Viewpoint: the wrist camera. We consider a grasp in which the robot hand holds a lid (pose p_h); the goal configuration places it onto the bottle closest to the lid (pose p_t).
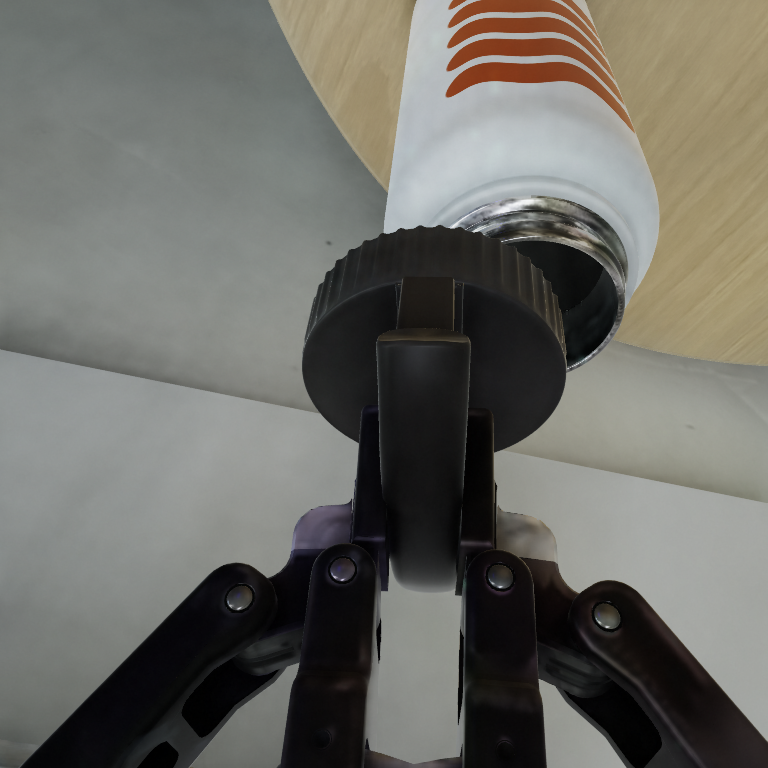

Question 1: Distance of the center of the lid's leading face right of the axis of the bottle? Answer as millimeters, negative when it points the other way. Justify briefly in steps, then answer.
Leading end at (434, 330), bottle at (524, 317)
Gap along the axis ≈ 14.6 mm
Pushed straight on, it lands at (435, 296)
Its miss has a component of 88.6 px left
Scale that way ≈ 3.42 px/mm
Offset = 88.6 / 3.42 = 25.9 mm
=> -25.9

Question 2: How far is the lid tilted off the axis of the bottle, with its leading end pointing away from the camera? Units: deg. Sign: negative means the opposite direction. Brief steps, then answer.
If it were straight, the lid would be seen about 42° from end-on
It's seen about 42° from end-on
Its rear end leans 42 - 42 = 0°
=> 0

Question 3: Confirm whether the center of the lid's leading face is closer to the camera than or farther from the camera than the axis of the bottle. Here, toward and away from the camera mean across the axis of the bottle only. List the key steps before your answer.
Leading end at (434, 330), bottle at (524, 317)
Gap along the axis ≈ 14.6 mm
Pushed straight on, it lands at (435, 296)
Its miss has a component of 25.3 px closer to the camera
Scale that way ≈ 2.59 px/mm
Offset = 25.3 / 2.59 = 9.8 mm
=> closer

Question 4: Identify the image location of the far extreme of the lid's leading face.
(442, 411)

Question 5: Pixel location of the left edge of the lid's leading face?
(313, 334)

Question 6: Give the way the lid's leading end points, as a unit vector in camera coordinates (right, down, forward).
[0.08, -0.73, 0.68]

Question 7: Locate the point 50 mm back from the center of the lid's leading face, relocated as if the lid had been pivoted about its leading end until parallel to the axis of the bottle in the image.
(428, 478)
